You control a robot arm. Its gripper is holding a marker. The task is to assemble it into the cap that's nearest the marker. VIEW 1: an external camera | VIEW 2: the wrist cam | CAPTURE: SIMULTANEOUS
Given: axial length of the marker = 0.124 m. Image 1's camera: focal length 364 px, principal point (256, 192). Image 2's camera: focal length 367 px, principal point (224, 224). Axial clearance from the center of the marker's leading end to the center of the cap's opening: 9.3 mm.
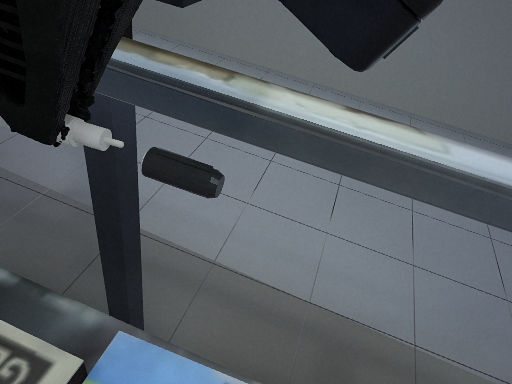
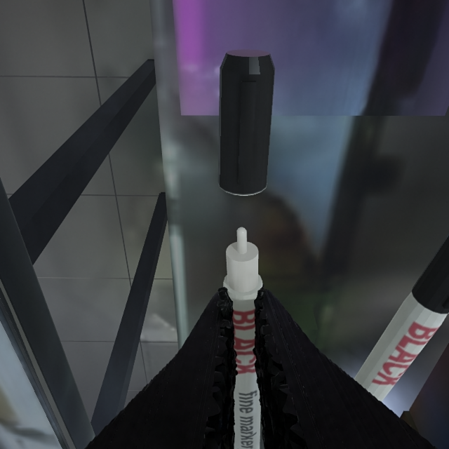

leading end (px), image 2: (241, 227)
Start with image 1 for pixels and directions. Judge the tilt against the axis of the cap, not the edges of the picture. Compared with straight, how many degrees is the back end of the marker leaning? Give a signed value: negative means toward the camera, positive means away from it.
-2°
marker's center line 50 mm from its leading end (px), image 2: (244, 364)
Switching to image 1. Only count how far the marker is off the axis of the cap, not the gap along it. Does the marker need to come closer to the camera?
No.
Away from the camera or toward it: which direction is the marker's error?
Toward the camera.
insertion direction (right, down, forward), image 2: [0.01, -0.83, -0.56]
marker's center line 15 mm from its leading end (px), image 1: (82, 133)
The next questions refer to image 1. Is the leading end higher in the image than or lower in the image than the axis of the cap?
higher
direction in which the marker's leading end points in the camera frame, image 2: [-0.05, -0.82, -0.57]
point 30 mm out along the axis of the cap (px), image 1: (70, 132)
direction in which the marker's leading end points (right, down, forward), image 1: [0.95, 0.29, -0.11]
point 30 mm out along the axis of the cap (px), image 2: (237, 288)
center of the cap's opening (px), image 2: (242, 184)
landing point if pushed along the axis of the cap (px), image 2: (243, 190)
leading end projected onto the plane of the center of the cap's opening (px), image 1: (148, 154)
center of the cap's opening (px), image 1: (149, 161)
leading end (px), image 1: (123, 145)
